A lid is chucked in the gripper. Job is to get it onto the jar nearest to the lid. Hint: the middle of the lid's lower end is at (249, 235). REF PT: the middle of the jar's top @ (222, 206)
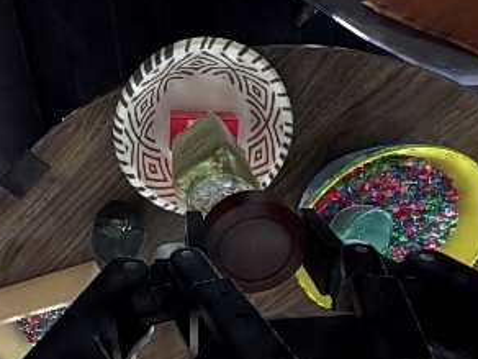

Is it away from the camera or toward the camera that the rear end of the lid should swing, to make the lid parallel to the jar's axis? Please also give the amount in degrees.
0 degrees
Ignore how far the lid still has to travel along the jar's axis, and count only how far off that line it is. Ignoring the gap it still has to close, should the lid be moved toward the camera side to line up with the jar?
No
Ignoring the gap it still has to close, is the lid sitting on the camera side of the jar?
Yes
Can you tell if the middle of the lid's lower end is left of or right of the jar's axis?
Right
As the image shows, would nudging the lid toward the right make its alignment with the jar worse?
Yes
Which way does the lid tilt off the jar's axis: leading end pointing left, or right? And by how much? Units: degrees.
0 degrees
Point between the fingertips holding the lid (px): (246, 229)
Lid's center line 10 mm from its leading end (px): (253, 248)
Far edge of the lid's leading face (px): (260, 274)
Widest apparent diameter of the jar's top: 70 px
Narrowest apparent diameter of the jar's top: 61 px
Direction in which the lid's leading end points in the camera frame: [-0.03, -0.47, 0.88]
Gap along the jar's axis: 41 mm
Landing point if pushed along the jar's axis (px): (235, 195)
